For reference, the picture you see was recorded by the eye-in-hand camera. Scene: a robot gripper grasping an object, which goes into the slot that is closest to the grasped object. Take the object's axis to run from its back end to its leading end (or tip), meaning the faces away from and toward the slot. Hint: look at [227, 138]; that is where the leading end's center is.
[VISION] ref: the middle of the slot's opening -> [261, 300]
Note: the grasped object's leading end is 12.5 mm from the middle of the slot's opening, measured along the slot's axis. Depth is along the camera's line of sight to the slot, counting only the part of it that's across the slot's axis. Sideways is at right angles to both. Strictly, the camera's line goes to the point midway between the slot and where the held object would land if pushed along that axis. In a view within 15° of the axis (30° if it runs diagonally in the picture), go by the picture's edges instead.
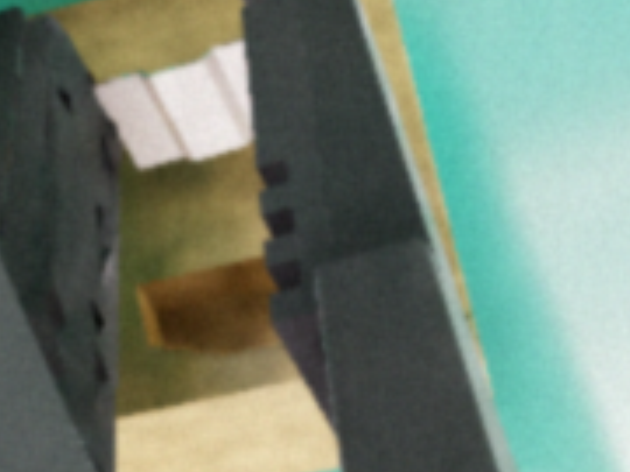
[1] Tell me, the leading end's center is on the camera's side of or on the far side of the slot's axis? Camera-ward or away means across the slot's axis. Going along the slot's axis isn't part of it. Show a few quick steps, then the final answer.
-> Leading end at [227, 138], slot at [261, 300]
Gap along the axis ≈ 12.5 mm
Pushed straight in, it lands at [261, 208]
Its miss has a component of 82.3 px away from the camera
Scale that way ≈ 9.55 px/mm
Offset = 82.3 / 9.55 = 8.6 mm
So: far side
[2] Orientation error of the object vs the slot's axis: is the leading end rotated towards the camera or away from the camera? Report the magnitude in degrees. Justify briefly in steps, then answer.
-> Leading end at [227, 138]
10 mm back along its center line: [185, 55]
If it were straight, that would be at [196, 72]
The difference has a component of 22.7 px away from the camera
At about 9.69 px/mm, that's 22.7 / 9.69 = 2.3 mm
Its back end leans asin(2.3 / 10) = 13° that way, so its leading end points towards the camera
So: towards, 13 degrees
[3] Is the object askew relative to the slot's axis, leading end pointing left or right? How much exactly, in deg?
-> right, 1 degree
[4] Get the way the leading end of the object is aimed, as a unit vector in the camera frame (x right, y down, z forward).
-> [0.34, 0.70, 0.63]
